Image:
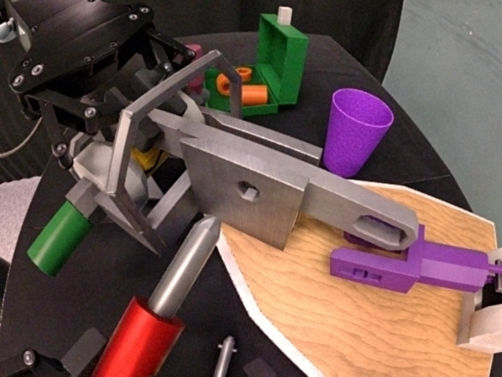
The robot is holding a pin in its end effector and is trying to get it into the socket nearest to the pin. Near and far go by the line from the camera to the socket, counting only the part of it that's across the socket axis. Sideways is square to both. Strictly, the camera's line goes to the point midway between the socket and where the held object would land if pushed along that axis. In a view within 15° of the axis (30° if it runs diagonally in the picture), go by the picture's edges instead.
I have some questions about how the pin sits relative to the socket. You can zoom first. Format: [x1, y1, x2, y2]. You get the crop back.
[130, 80, 350, 300]
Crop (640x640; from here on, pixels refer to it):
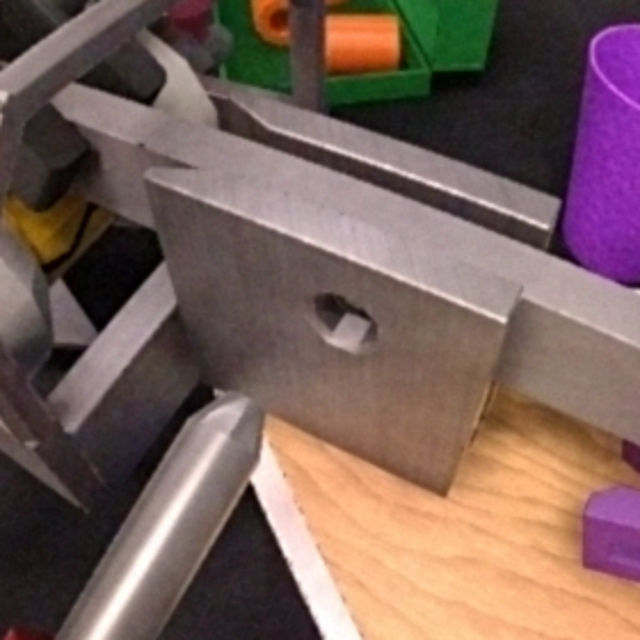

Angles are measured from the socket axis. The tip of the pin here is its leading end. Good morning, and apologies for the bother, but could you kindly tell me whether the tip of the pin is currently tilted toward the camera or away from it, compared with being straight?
Toward

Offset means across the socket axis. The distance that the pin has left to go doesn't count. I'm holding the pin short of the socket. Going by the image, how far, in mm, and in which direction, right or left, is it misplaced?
3.9 mm, left

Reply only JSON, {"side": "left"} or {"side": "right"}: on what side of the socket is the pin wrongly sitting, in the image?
{"side": "left"}

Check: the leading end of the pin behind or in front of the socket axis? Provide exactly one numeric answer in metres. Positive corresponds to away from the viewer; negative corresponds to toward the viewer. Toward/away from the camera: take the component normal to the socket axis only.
-0.0084

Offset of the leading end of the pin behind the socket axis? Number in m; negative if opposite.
-0.0084

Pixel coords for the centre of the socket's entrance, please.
[343, 323]

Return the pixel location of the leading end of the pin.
[248, 400]

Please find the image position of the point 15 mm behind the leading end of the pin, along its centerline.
[174, 523]

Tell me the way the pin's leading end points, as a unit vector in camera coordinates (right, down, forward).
[0.47, -0.80, 0.37]

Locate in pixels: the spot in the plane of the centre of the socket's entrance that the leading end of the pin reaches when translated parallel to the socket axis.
[337, 275]

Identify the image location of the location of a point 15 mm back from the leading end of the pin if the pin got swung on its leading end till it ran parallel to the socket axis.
[167, 516]
